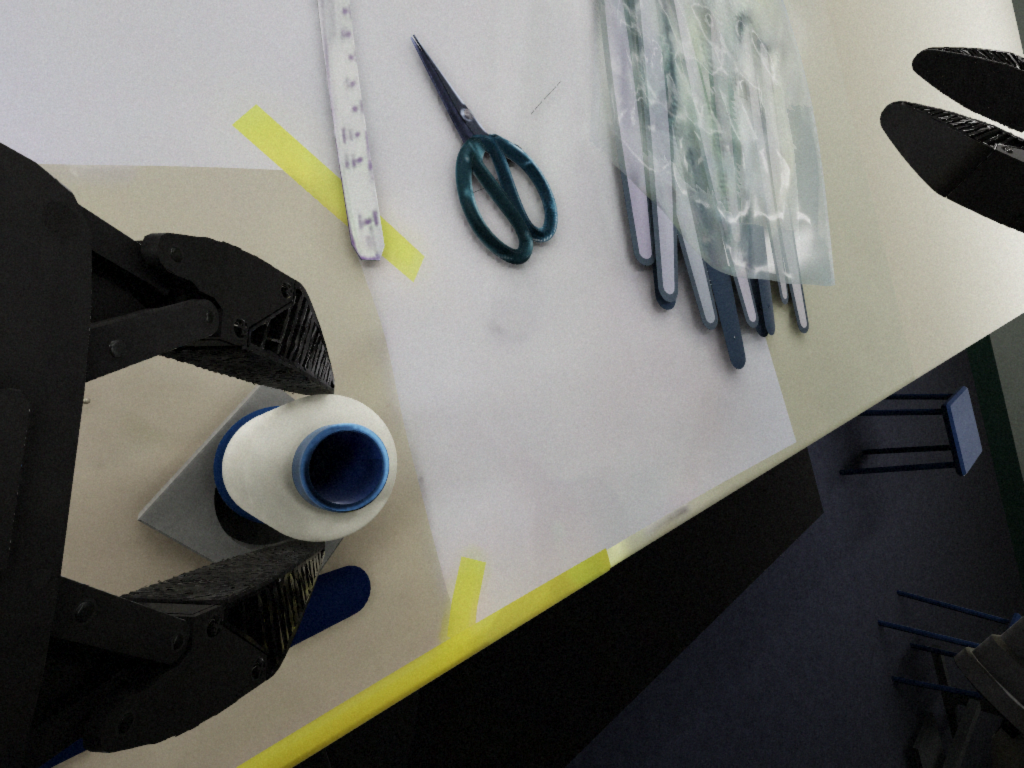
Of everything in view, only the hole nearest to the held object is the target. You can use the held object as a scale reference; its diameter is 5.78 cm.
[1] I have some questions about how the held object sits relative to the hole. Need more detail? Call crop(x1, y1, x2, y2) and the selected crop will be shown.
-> crop(120, 300, 450, 630)
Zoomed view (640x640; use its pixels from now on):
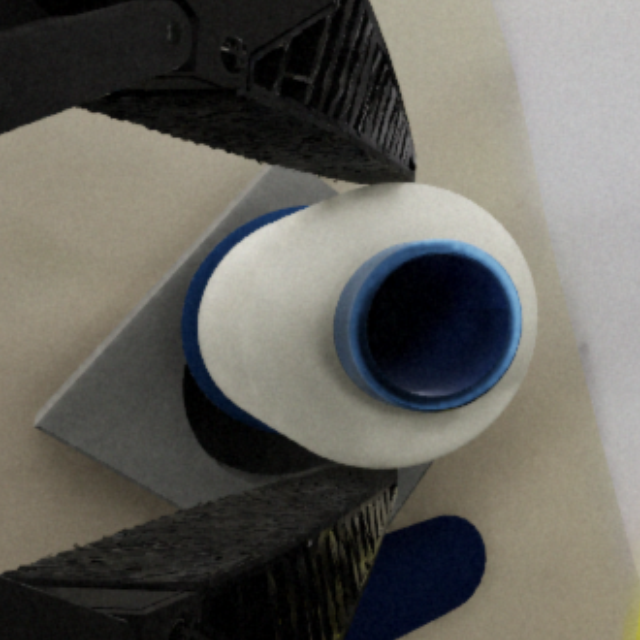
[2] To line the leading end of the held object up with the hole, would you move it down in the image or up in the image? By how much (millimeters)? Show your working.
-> Leading end at (310, 318), hole at (311, 373)
Gap along the axis ≈ 6.7 mm
Pushed straight in, it lands at (305, 318)
Its miss has a component of 56.2 px up in the image
Scale that way ≈ 3.88 px/mm
Offset = 56.2 / 3.88 = 14.5 mm
Answer: 14.5 mm down
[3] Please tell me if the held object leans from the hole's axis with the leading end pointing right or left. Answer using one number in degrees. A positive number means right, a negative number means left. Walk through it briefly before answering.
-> Leading end at (310, 318)
50 mm back along its center line: (354, 319)
If it were straight, that would be at (358, 320)
The difference has a component of 4.1 px left
At about 4.85 px/mm, that's 4.1 / 4.85 = 0.8 mm
Its rear end leans asin(0.8 / 50) = 1° that way, so its leading end points right
Answer: 1
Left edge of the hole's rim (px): (183, 378)
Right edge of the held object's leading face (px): (424, 317)
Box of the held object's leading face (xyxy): [181, 207, 423, 433]
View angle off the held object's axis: 10 deg
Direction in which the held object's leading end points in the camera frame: [-0.56, 0.12, 0.82]
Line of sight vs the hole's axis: 12 deg
